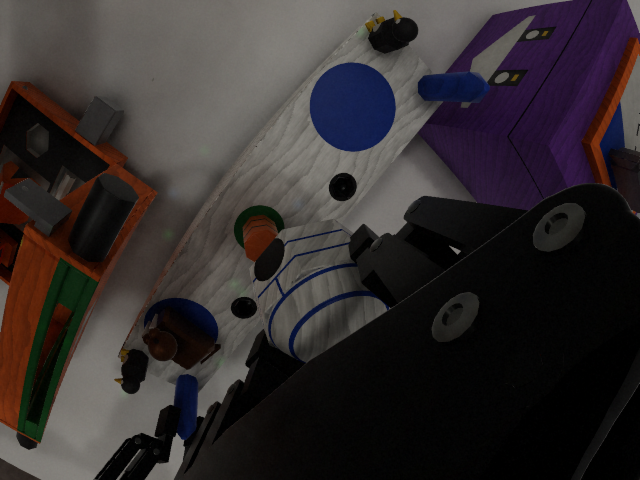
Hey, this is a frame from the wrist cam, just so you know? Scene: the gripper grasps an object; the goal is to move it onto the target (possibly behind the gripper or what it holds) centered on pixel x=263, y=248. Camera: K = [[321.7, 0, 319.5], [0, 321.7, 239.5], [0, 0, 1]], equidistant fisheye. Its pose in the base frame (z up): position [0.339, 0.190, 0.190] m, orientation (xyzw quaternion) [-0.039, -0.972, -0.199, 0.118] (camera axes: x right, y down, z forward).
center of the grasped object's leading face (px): (310, 272)
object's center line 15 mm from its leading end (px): (327, 304)
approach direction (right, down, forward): [-0.25, -0.38, 0.89]
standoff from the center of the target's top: 31.4 mm
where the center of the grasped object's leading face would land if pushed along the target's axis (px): (293, 236)
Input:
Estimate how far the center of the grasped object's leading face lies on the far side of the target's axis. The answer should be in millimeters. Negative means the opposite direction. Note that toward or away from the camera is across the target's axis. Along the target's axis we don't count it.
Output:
-0.6
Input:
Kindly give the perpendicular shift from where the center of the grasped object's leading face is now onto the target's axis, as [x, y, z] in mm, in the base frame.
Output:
[12.7, 3.3, 0.0]
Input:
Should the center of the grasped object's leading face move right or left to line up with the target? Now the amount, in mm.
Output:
13.1 mm left
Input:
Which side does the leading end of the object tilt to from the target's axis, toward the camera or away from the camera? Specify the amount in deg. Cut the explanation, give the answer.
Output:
13.3 degrees toward
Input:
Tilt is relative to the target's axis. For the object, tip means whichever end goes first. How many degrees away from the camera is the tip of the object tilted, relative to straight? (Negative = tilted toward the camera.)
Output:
-13.3°
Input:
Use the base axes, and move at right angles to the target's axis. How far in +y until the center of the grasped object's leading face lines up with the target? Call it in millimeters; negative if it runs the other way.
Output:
+3.3
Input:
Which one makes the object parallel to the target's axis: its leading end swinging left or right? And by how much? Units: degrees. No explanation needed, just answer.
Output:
3.5 degrees right
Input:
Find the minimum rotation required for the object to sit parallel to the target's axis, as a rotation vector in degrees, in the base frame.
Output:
[12, 6, 0]
